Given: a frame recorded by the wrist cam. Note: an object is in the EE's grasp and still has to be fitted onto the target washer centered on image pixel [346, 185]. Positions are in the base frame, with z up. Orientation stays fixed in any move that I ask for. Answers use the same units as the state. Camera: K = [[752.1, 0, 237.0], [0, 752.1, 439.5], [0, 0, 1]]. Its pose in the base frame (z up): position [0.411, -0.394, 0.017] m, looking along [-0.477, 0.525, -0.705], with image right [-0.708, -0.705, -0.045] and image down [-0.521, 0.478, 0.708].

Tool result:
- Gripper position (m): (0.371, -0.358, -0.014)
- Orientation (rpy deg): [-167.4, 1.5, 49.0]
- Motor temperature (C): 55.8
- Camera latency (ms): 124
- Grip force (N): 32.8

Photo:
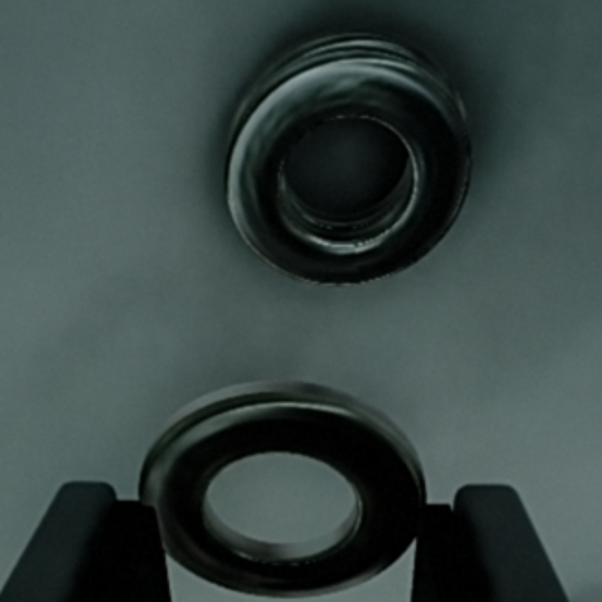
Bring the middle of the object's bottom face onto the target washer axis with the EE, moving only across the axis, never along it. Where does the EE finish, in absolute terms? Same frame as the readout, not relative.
(0.376, -0.370, -0.014)
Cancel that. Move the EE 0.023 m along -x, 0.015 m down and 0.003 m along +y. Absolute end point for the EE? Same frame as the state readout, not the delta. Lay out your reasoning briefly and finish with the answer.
Now at (0.371, -0.358, -0.014)
Move by (-0.023, 0.003, -0.015)
x: 0.371 - 0.023 = 0.348
y: -0.358 + 0.003 = -0.355
z: -0.014 - 0.015 = -0.029
Final answer: (0.348, -0.355, -0.029)
